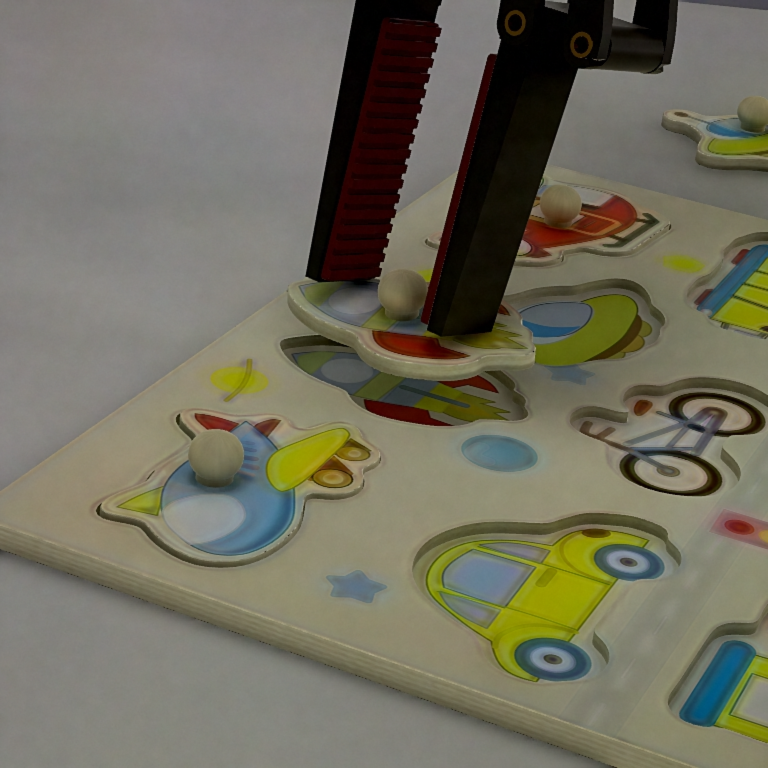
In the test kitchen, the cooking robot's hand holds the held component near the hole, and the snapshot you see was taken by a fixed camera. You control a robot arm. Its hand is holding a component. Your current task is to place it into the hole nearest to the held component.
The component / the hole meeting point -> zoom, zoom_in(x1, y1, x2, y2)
zoom_in(220, 170, 670, 620)
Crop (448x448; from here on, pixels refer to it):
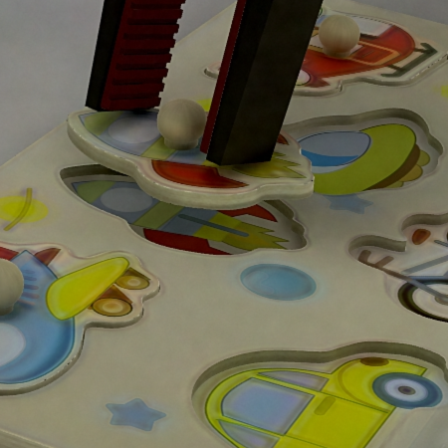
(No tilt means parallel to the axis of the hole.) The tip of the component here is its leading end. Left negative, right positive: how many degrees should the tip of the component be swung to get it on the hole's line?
-3°
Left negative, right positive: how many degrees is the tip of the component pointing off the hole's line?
3°
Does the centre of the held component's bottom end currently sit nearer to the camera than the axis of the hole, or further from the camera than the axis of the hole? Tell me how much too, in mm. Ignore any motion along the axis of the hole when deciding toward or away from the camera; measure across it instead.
nearer, 0.4 mm
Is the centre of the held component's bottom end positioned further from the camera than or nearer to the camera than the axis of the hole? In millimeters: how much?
nearer, 0.4 mm
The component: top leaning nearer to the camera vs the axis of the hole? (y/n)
yes
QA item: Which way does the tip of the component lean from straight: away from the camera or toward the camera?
The tip leans 4° away from the camera.
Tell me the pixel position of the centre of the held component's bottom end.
(191, 160)
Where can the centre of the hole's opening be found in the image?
(184, 206)
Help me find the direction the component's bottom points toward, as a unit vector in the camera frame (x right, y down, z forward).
[-0.03, 0.87, 0.50]
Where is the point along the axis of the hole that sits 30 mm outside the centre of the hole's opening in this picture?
(196, 102)
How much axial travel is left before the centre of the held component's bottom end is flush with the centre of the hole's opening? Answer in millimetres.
13.8 mm
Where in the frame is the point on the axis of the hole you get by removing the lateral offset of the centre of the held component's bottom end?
(190, 159)
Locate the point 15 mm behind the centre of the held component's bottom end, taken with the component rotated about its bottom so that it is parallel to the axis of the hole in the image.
(197, 107)
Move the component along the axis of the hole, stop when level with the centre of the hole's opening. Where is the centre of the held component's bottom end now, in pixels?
(186, 207)
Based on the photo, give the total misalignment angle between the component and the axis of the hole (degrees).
5°
